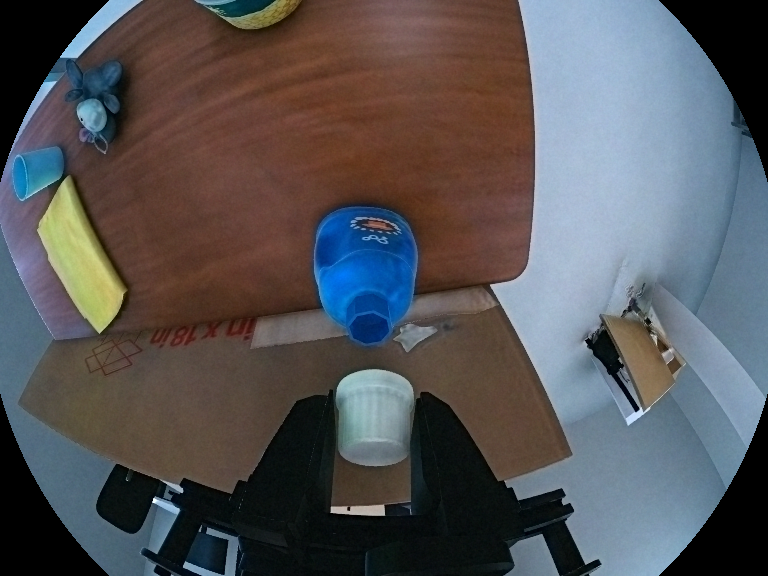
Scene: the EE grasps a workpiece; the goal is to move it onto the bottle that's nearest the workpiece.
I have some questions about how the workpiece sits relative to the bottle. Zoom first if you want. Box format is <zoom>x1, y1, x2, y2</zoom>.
<zoom>220, 270, 480, 530</zoom>
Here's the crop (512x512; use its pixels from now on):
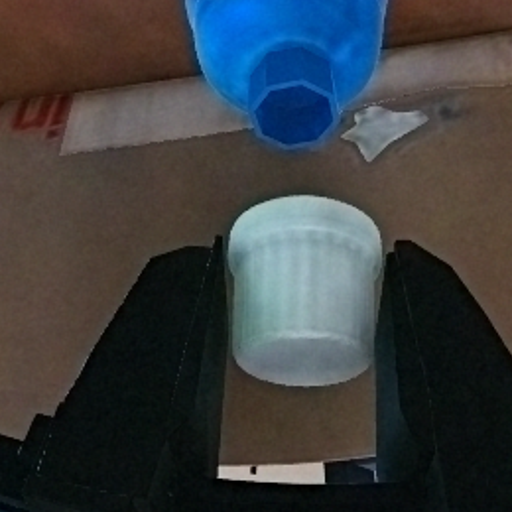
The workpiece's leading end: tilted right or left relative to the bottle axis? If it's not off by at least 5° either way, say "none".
none
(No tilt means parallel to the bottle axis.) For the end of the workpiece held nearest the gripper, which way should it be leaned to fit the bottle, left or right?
right
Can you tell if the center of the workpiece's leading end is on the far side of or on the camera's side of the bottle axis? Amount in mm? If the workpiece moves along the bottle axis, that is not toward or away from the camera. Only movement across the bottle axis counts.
camera's side, 1 mm
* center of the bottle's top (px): (294,116)
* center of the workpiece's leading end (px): (305,240)
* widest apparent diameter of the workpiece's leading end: 149 px
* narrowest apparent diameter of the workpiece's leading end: 87 px
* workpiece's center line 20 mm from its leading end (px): (303,342)
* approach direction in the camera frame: [-0.07, -0.53, 0.85]
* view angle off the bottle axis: 41°
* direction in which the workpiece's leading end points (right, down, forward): [-0.01, -0.53, 0.85]
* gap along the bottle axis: 34 mm
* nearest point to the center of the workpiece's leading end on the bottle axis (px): (300,242)
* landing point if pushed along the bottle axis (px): (298,114)
